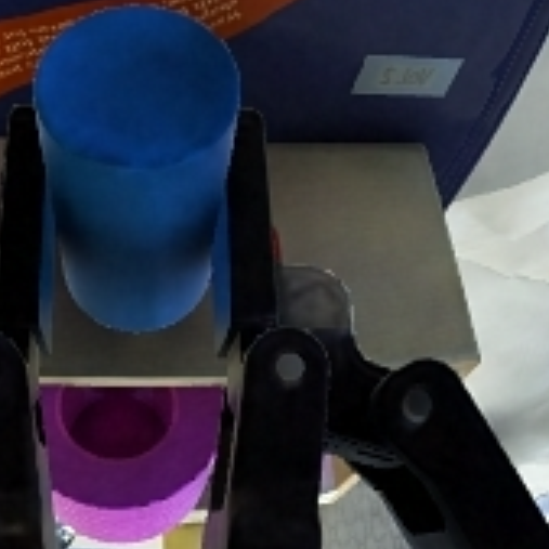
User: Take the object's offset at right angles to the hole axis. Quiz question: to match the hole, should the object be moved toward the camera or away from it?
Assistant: Toward it

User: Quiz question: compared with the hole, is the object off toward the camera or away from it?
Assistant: Away from it

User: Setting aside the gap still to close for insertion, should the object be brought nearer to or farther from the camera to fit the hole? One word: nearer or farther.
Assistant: nearer

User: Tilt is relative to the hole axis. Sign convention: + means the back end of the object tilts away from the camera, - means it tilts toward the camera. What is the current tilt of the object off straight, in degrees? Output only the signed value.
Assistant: -3.0

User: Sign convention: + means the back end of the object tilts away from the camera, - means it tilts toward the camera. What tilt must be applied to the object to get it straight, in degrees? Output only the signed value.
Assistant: +3.0

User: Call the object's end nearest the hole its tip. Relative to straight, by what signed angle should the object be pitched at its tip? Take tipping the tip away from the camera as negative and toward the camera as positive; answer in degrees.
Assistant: +3.0°

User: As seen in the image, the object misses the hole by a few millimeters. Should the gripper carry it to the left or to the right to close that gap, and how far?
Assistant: To the left, 5.3 mm
